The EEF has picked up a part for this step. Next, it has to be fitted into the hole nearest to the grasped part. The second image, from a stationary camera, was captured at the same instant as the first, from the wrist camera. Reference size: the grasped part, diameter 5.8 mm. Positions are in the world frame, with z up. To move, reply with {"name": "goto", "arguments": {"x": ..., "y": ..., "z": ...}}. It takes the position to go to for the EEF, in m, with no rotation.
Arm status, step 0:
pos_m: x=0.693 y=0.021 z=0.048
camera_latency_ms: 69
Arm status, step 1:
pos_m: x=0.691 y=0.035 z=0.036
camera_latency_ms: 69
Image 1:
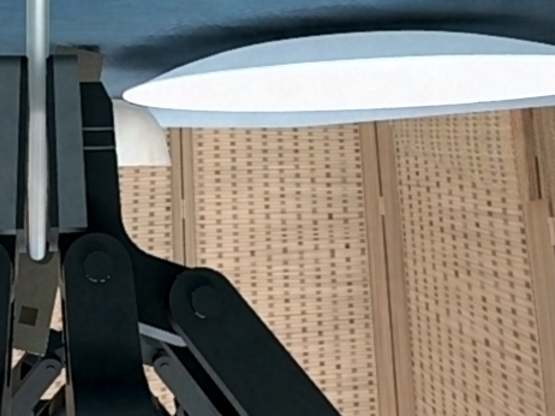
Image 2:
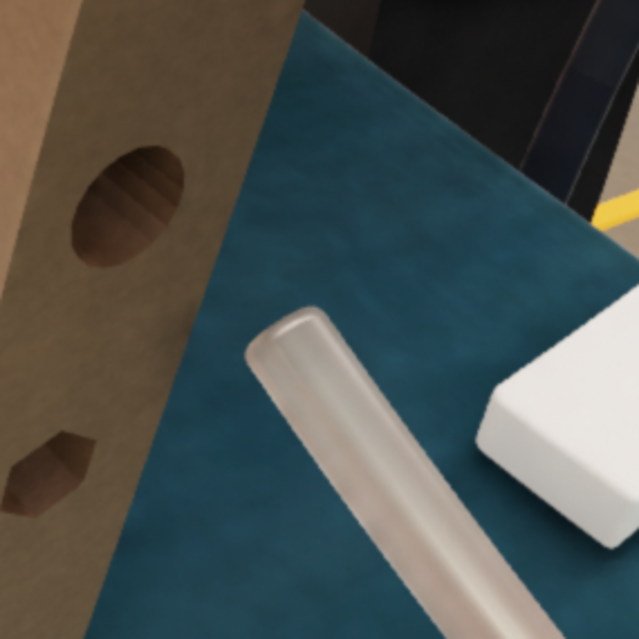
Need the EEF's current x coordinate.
0.691 m
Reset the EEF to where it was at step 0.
{"name": "goto", "arguments": {"x": 0.693, "y": 0.021, "z": 0.048}}
